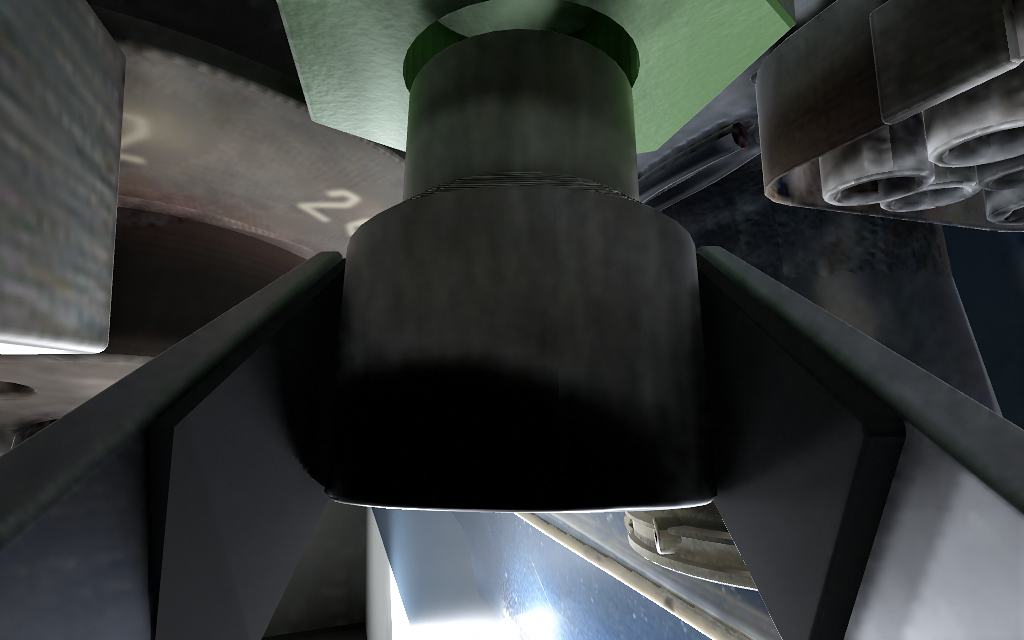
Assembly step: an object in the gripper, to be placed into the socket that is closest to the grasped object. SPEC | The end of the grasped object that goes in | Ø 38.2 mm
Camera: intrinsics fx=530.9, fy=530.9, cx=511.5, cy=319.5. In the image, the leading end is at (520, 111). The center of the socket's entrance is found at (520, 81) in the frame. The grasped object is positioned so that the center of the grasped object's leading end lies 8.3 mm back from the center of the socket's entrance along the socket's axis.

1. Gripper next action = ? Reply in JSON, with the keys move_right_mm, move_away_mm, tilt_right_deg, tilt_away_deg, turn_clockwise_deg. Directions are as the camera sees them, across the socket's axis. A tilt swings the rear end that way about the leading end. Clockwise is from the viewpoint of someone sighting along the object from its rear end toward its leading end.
{"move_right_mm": 0.2, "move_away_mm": 4.6, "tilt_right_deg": 1, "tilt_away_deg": 8, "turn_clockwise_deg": 0}

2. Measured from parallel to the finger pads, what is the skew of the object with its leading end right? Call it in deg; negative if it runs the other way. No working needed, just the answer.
1

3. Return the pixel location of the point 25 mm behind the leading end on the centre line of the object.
(520, 243)

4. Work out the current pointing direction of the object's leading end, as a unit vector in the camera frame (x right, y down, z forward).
[0.01, -0.97, 0.26]

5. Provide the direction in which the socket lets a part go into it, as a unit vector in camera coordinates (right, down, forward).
[-0.02, -0.99, 0.13]

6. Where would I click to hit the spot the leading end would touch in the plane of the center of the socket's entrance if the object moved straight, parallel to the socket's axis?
(519, 66)
